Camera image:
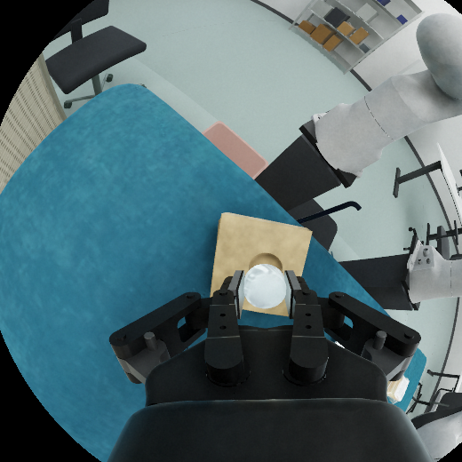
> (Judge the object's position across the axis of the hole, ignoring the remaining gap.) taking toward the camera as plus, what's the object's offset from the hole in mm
+10.4 mm

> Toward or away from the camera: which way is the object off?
Toward the camera

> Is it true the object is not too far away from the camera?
Yes
